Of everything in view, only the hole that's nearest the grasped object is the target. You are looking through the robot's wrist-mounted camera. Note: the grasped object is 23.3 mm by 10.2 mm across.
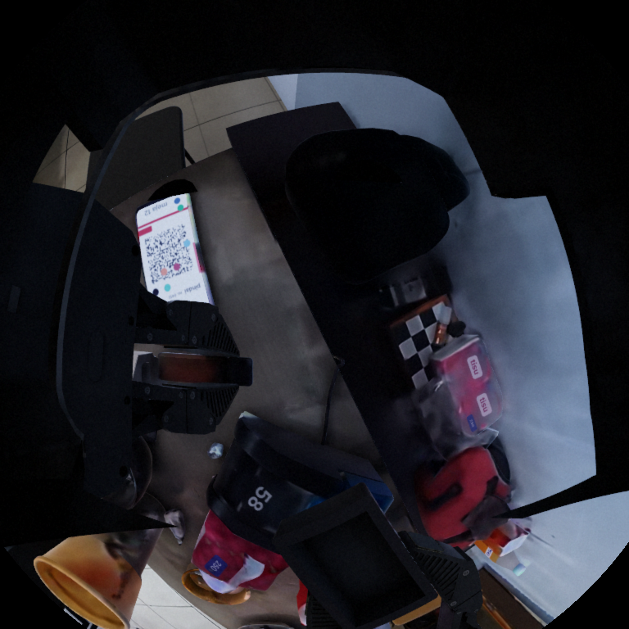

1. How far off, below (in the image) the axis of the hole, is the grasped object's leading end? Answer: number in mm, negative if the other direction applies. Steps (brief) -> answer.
Leading end at [159, 365], hole at [146, 380]
Gap along the axis ≈ 4.5 mm
Pushed straight in, it lands at [154, 365]
Its miss has a component of 15.7 px up in the image
Scale that way ≈ 1.22 px/mm
Offset = 15.7 / 1.22 = 12.9 mm
Answer: -12.9
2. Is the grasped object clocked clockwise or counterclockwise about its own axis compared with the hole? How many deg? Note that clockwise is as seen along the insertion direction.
1° clockwise
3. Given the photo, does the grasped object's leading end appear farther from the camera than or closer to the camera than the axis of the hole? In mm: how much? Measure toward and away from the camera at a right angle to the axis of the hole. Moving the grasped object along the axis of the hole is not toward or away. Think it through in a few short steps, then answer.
Leading end at [159, 365], hole at [146, 380]
Gap along the axis ≈ 4.5 mm
Pushed straight in, it lands at [154, 365]
Its miss has a component of 7.6 px farther from the camera
Scale that way ≈ 0.54 px/mm
Offset = 7.6 / 0.54 = 14.1 mm
Answer: 14.1 mm farther
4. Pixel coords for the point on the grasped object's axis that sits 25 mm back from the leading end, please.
[185, 368]
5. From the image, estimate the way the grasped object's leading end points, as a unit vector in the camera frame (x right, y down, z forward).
[-1.00, -0.02, -0.07]
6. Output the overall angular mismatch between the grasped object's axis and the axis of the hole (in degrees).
3
